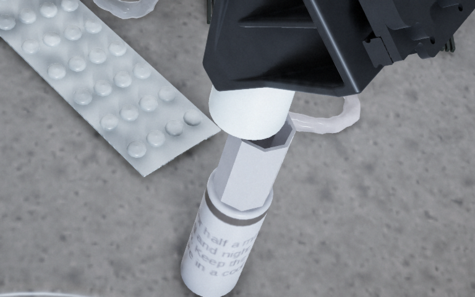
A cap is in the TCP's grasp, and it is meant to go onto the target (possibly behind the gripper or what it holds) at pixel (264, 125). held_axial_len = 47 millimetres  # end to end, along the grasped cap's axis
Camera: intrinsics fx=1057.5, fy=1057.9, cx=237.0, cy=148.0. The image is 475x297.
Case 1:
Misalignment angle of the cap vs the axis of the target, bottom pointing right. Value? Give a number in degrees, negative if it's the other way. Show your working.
Bottom at (246, 113)
10 mm back along its center line: (251, 95)
If it were straight, that would be at (251, 97)
The difference has a component of 1.0 px left
At about 2.69 px/mm, that's 1.0 / 2.69 = 0.4 mm
Its top leans asin(0.4 / 10) = 2° that way, so its bottom points right
Final answer: 2
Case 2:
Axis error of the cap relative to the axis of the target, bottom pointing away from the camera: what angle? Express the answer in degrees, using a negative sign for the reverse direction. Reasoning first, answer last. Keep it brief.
Bottom at (246, 113)
10 mm back along its center line: (251, 95)
If it were straight, that would be at (251, 97)
The difference has a component of 2.3 px away from the camera
At about 2.08 px/mm, that's 2.3 / 2.08 = 1.1 mm
Its top leans asin(1.1 / 10) = 6° that way, so its bottom points toward the camera
Final answer: -6
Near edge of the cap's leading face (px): (236, 139)
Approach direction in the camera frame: [-0.20, 0.56, 0.80]
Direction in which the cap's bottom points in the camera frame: [-0.19, 0.65, 0.73]
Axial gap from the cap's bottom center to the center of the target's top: 4.0 mm
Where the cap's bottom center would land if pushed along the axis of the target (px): (244, 119)
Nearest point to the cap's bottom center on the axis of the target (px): (267, 119)
